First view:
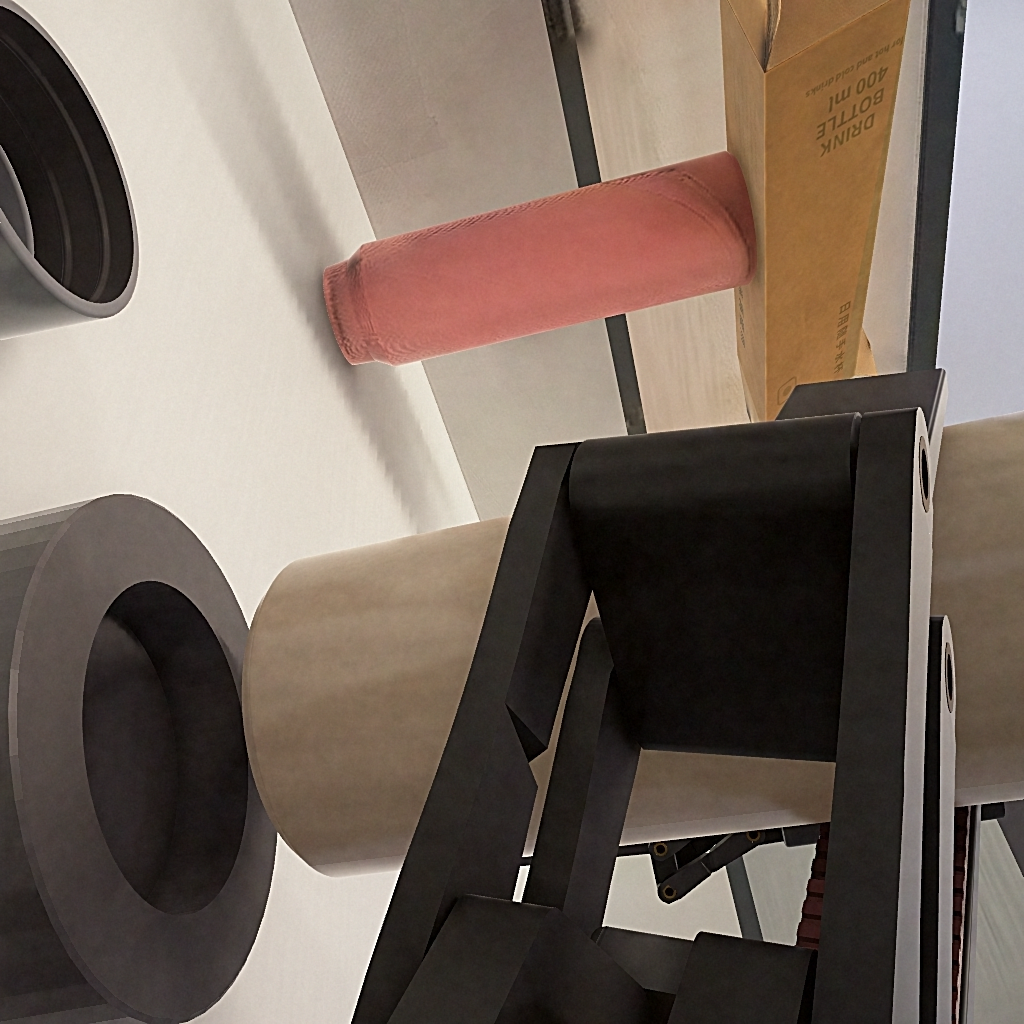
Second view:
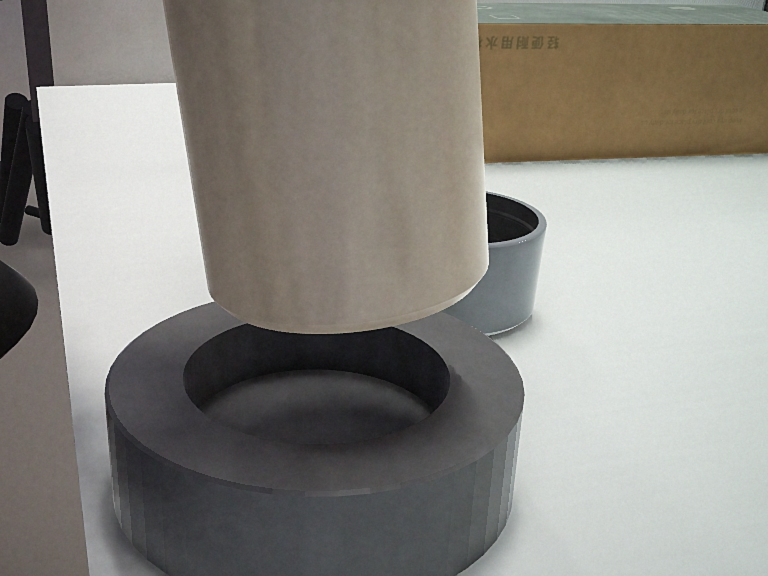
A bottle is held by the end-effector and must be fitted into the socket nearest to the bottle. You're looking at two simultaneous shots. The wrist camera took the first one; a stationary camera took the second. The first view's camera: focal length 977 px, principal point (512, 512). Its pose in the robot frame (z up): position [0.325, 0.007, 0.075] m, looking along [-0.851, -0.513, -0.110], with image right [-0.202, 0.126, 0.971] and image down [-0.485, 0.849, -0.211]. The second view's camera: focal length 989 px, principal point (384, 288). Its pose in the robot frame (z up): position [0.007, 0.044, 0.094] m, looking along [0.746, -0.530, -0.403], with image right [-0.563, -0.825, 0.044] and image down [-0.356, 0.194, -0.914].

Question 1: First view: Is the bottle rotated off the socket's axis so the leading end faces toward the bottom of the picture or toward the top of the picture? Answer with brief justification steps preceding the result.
Leading end at (318, 713)
50 mm back along its center line: (584, 671)
If it were straight, that would be at (587, 660)
The difference has a component of 9.7 px toward the bottom of the picture
At about 5.85 px/mm, that's 9.7 / 5.85 = 1.7 mm
Its rear end leans asin(1.7 / 50) = 2° that way, so its leading end points toward the top of the picture
Answer: up
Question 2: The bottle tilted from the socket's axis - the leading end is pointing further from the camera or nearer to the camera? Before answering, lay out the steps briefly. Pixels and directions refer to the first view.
If it were straight, the bottle would be seen about 71° from end-on
It's seen about 63° from end-on
Its rear end leans 71 - 63 = 8° nearer to the camera, so its leading end points further from the camera
Answer: further
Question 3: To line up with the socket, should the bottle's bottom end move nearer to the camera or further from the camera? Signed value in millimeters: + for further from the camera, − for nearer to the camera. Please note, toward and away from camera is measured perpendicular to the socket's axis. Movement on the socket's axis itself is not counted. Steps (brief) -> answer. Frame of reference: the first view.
The first view: leading end at (318, 713), socket at (177, 741)
The second view: leading end at (349, 281), socket at (317, 371)
Let g be the gap along the axis, d the offset away from the first view's camera, and s the offset downward in the first view
s ≈ 0.1 mm
In the first view it looks 24.5 mm out along the axis: 0.89 g + 0.45 d = 24.5
In the second view it looks 6.2 mm across the axis (right is positive): 0.8 d - 0.6 s = 6.2
Solving: g = 23.6 mm, d = 7.8 mm
Answer: -7.8
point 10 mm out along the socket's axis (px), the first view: (230, 730)
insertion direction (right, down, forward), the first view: [-0.97, 0.21, 0.11]
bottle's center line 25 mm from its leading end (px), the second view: (337, 162)
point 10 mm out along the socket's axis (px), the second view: (318, 330)
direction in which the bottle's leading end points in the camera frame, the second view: [0.08, 0.93, 0.36]
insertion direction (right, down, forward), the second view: [-0.04, 0.91, 0.40]
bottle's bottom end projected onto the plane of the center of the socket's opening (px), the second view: (346, 382)
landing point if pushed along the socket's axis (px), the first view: (198, 737)
